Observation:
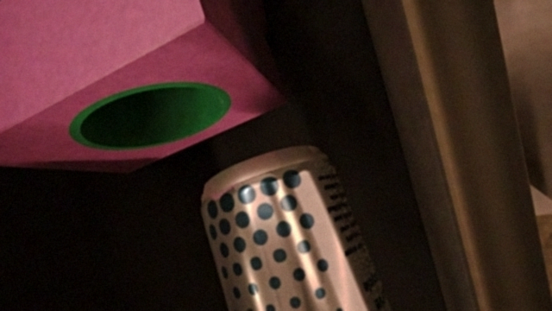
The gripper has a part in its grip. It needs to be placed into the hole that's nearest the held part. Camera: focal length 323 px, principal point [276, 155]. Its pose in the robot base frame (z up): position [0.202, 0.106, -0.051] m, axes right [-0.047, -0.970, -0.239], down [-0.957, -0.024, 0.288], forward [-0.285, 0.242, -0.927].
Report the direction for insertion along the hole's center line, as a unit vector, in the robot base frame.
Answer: [0.85, 0.38, -0.36]
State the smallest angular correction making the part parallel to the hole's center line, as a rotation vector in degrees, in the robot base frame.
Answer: [0, -1, -1]
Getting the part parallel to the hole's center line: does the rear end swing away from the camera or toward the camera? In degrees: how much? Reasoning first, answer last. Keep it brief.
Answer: If it were straight, the part would be seen about 80° from end-on
It's seen about 79° from end-on
Its rear end leans 80 - 79 = 1° toward the camera, so its leading end points away from the camera
So: Away, 1°
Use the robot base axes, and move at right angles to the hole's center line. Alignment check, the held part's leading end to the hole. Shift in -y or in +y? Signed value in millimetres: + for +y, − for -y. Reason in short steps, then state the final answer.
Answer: Move right ≈ -33.6 mm, along [0.18, -0.86, -0.48]
Move away from the camera ≈ 8.7 mm, along [-0.50, 0.34, -0.80]
y: -33.6 × -0.86 + 8.7 × 0.34 = 31.9 mm
So: 31.9
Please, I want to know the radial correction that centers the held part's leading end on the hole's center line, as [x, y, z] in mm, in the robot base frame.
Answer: [-10.3, 31.8, 9.2]
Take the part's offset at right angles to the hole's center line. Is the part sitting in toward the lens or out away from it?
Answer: in
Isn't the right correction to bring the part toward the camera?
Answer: No
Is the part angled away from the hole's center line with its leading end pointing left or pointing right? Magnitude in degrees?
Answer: 0°
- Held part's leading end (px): [261, 168]
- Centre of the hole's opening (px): [157, 121]
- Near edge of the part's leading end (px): [266, 151]
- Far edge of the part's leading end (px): [258, 179]
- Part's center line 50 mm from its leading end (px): [306, 299]
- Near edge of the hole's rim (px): [138, 92]
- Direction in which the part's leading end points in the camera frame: [-0.32, -0.92, 0.21]
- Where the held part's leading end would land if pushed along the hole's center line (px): [236, 91]
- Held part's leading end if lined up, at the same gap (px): [179, 197]
